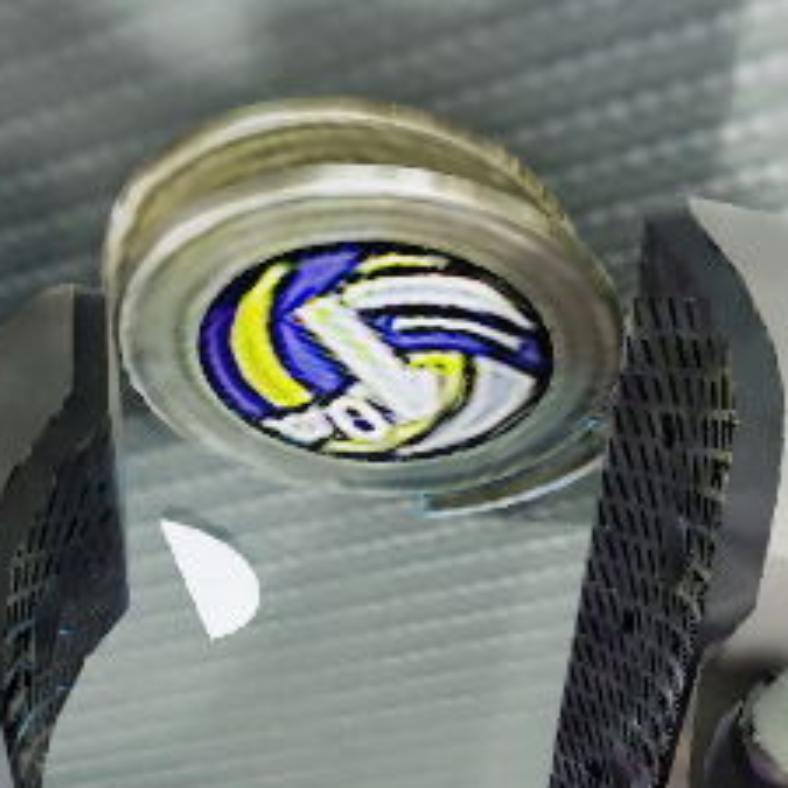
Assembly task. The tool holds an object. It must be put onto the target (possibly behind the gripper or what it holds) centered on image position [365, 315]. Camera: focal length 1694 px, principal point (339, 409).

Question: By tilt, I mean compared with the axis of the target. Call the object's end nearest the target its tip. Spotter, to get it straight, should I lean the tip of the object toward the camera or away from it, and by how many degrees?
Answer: Away from the camera, 6°
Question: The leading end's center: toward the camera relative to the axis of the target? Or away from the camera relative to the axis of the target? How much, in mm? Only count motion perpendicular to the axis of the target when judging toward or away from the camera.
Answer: Toward, 1 mm
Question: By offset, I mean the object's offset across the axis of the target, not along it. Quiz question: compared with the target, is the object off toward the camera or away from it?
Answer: Toward it
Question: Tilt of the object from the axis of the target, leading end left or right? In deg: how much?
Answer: Left, 2°
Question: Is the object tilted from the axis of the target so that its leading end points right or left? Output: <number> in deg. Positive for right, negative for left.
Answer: -2
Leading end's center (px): (385, 353)
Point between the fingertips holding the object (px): (368, 332)
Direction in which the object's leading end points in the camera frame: [0.06, -0.81, 0.58]
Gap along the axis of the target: 5 mm
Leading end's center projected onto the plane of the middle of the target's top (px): (390, 305)
